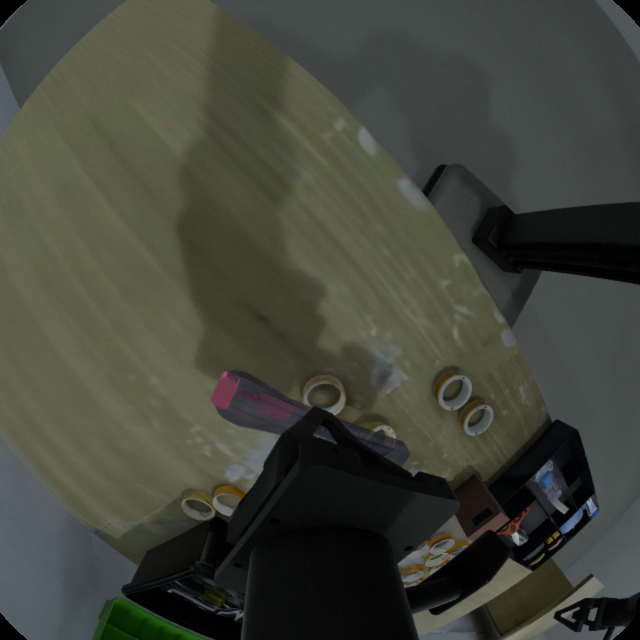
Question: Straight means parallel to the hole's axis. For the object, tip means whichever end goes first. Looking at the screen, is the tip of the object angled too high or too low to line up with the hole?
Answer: Too high
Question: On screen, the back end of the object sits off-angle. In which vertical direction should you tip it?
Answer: Up
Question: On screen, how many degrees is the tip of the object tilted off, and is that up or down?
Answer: 17.2°, up
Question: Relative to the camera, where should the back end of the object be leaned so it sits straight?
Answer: Toward the camera
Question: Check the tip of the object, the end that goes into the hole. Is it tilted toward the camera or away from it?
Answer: Toward the camera
